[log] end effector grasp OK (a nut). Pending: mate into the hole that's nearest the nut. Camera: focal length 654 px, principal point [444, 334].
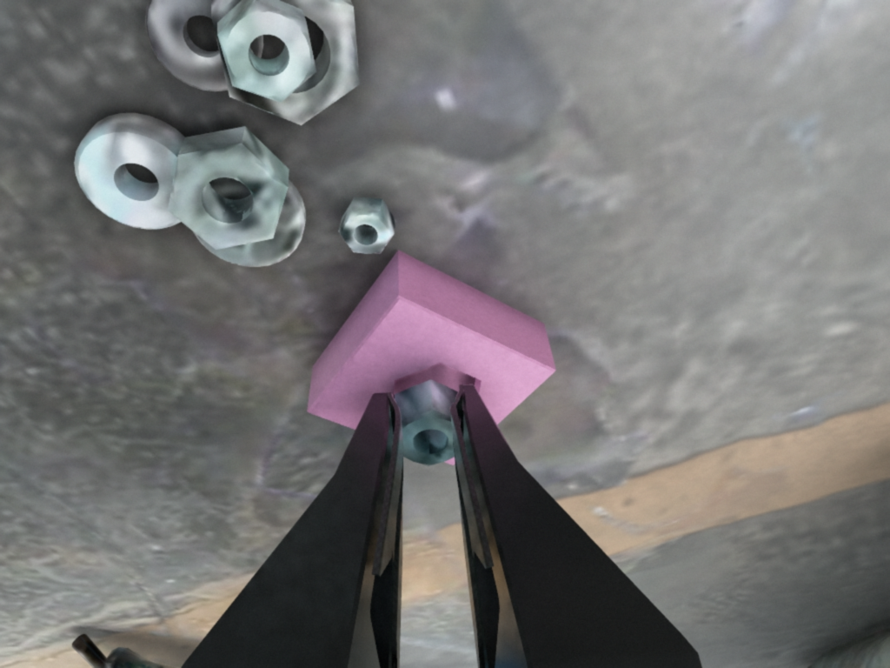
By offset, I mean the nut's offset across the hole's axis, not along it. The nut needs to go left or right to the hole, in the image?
Right
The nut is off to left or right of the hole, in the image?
Left
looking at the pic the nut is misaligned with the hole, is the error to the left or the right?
to the left
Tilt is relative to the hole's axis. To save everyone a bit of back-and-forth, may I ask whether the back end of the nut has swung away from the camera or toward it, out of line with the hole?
Toward
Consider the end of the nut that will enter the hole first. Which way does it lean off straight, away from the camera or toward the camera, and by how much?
Away from the camera, 4°
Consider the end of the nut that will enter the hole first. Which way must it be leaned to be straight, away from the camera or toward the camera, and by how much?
Toward the camera, 4°
